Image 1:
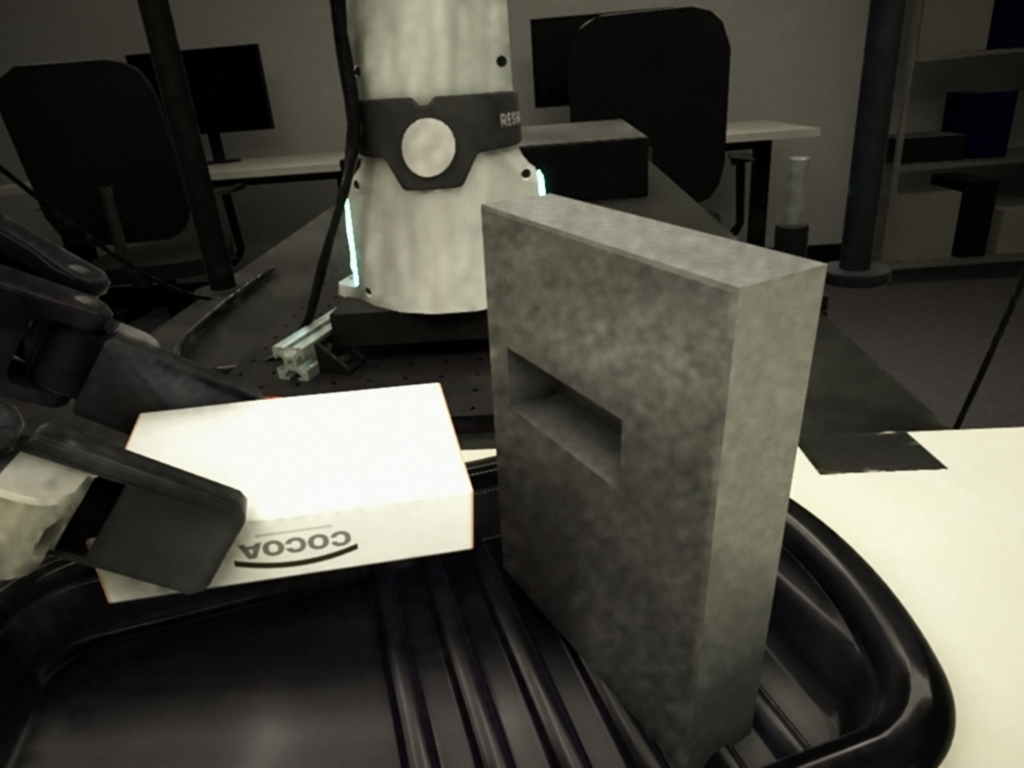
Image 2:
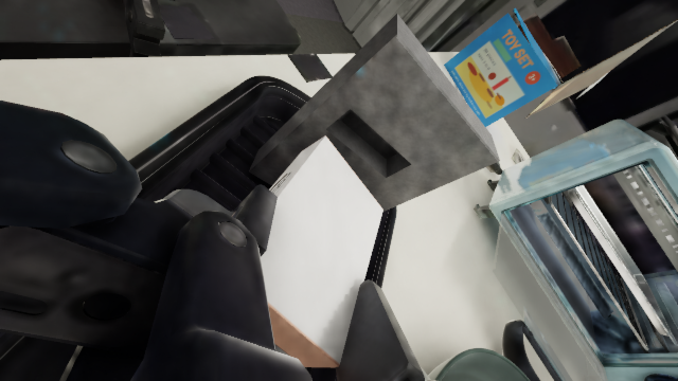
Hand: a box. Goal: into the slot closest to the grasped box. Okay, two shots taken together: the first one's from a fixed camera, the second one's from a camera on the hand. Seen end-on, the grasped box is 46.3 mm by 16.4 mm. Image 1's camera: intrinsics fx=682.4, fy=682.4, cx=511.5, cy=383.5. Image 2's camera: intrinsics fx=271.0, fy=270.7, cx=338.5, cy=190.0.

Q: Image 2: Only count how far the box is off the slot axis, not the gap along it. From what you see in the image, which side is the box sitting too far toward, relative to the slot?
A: The left
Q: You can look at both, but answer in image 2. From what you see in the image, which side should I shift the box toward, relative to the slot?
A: The right
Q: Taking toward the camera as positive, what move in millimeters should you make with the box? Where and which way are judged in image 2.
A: 1 mm
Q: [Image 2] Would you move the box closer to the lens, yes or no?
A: Yes
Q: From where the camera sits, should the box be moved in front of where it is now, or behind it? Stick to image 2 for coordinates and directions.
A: in front
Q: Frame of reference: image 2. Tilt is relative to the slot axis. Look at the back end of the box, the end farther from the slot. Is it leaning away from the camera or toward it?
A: Toward it
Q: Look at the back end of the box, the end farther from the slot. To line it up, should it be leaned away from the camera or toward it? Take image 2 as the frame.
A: Away
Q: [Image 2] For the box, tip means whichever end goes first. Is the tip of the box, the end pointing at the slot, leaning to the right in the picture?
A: Yes
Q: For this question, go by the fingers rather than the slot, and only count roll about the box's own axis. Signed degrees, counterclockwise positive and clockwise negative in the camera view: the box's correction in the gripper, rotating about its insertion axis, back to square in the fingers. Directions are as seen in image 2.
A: 6°
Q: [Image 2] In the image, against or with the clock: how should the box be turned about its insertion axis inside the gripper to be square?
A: against the clock
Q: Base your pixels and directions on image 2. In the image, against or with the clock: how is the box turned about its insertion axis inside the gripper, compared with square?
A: with the clock
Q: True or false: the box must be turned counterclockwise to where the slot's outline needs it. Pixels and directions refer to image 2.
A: True
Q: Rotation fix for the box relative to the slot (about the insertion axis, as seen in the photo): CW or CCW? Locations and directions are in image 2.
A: CCW
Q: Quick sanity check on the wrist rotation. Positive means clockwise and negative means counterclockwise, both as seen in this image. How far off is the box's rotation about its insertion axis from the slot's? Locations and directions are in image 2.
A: 5°
